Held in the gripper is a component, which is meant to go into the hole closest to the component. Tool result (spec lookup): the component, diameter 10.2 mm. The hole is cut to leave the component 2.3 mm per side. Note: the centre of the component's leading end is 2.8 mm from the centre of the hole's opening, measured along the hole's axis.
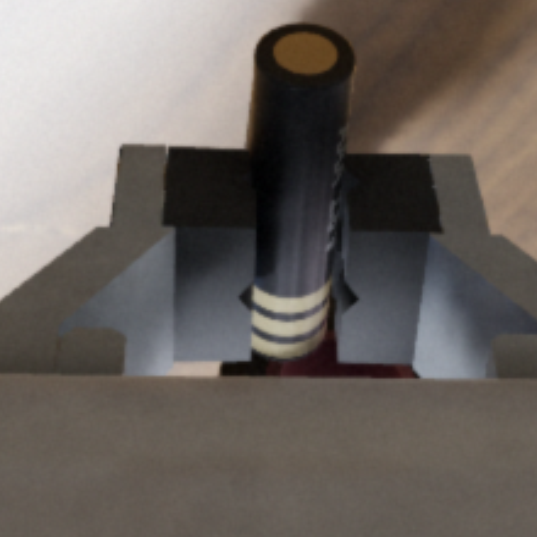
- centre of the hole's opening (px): (342, 381)
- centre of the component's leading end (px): (282, 335)
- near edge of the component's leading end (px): (276, 368)
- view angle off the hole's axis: 48°
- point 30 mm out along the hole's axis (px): (378, 177)
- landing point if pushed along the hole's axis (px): (280, 352)
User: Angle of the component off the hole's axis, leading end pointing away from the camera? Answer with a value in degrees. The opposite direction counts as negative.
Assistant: 10
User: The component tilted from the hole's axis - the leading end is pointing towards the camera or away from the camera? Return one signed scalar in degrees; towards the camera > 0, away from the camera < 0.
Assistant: -10
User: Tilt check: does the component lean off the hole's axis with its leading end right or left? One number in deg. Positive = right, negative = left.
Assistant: 2
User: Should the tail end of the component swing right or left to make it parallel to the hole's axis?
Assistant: right
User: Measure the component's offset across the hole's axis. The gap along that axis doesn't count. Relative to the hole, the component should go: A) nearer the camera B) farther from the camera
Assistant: A
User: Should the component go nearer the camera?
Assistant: Yes
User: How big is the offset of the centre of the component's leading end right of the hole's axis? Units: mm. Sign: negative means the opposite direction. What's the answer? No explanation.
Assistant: -7.9
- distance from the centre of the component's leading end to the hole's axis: 8.6 mm
